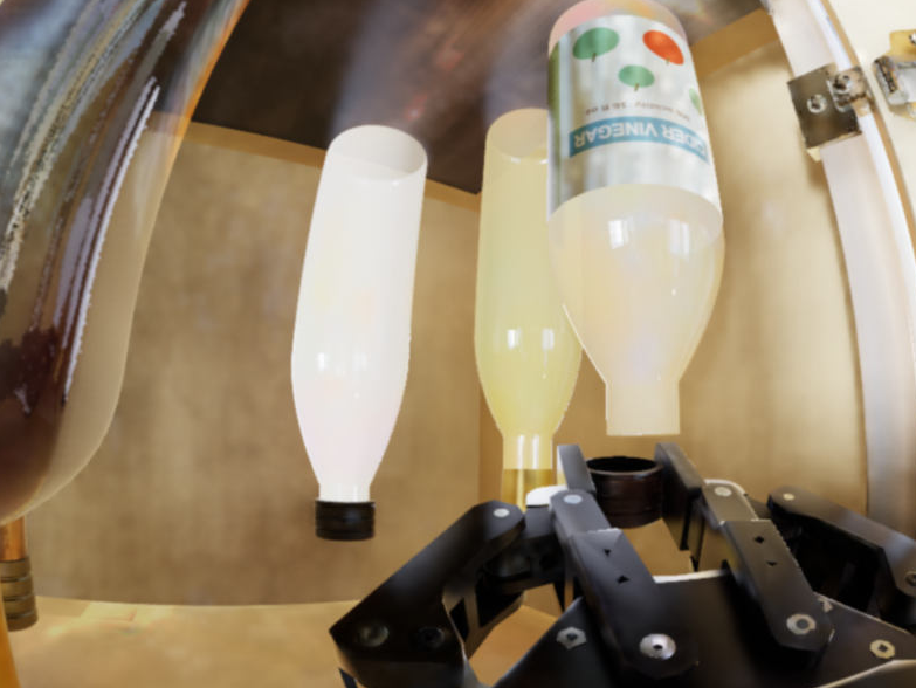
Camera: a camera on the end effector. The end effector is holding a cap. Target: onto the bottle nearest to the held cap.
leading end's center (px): [620, 464]
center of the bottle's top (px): [643, 434]
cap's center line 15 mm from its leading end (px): [619, 506]
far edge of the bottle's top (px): [642, 436]
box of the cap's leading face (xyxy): [576, 455, 664, 474]
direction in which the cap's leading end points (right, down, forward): [-0.01, -1.00, -0.08]
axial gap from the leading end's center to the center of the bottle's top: 9.9 mm
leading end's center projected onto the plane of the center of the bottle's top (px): [620, 434]

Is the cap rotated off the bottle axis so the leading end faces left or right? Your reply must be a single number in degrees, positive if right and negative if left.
1

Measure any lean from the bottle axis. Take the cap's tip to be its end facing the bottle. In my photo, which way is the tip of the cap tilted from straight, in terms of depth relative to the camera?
Toward the camera

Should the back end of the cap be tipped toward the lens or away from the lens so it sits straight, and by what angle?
Toward the lens, 12°

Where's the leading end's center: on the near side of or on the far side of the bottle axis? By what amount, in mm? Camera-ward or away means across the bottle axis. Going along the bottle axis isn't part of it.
Hard to tell from this view: somewhere between 23.0 mm to the near side and 3.0 mm to the far side. A closer look or another angle would help.
